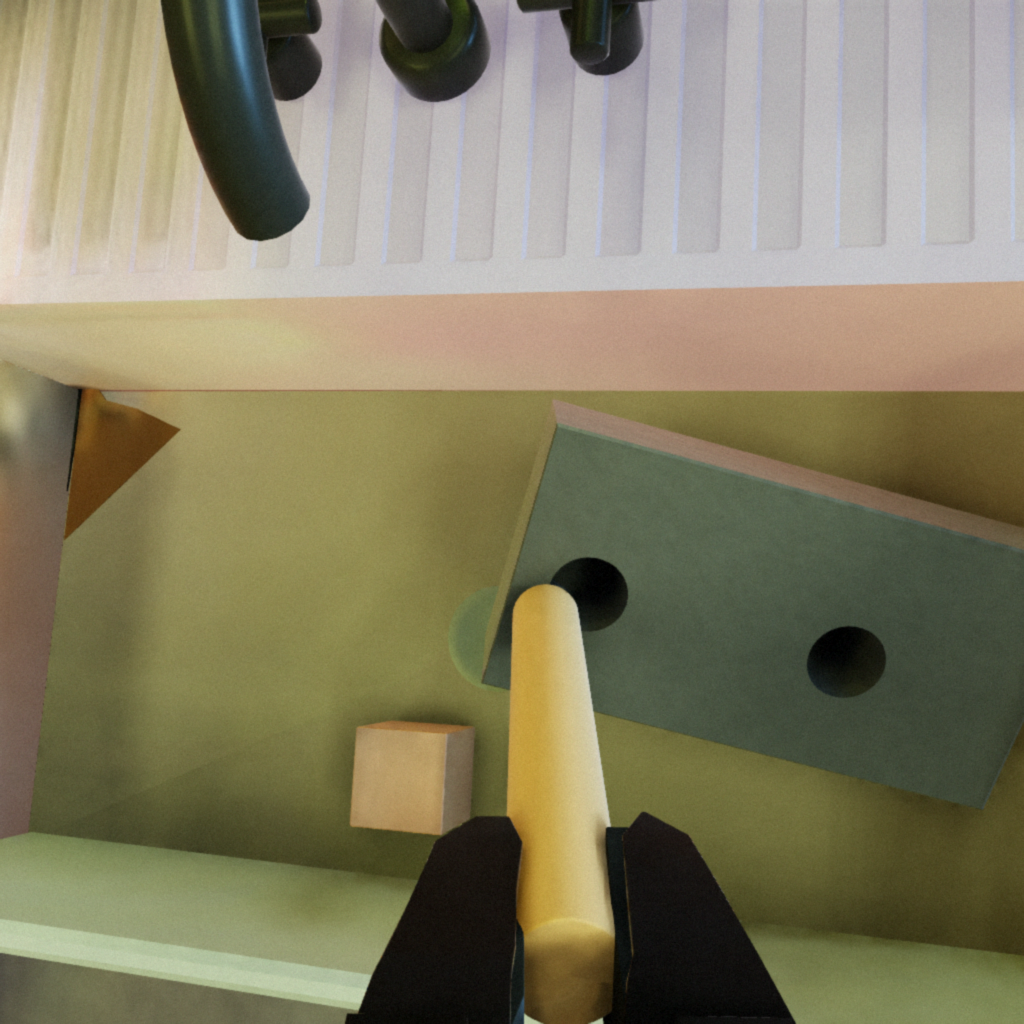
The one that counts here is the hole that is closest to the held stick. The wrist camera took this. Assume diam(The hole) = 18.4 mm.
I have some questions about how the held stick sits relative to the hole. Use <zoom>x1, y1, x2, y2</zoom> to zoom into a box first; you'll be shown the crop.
<zoom>420, 530, 720, 830</zoom>
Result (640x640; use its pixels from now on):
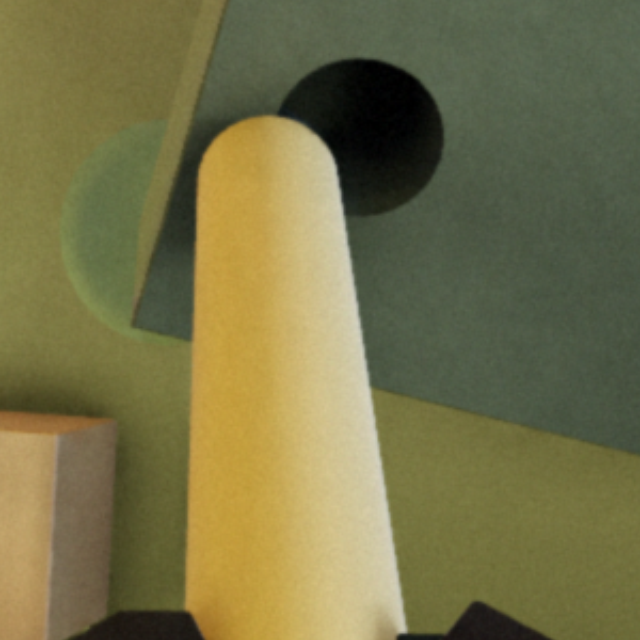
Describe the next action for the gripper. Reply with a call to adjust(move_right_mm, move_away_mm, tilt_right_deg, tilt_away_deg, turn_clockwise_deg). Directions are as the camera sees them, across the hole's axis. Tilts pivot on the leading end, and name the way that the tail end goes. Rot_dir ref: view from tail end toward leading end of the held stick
adjust(10.2, -2.7, -1, 1, 0)
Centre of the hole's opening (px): (358, 138)
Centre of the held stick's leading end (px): (267, 180)
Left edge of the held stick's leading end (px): (198, 188)
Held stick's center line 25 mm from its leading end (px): (275, 273)
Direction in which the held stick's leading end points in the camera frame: [0.00, -0.26, 0.97]
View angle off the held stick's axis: 21 degrees
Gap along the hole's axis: 0.0023 m
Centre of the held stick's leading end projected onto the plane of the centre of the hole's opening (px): (267, 172)
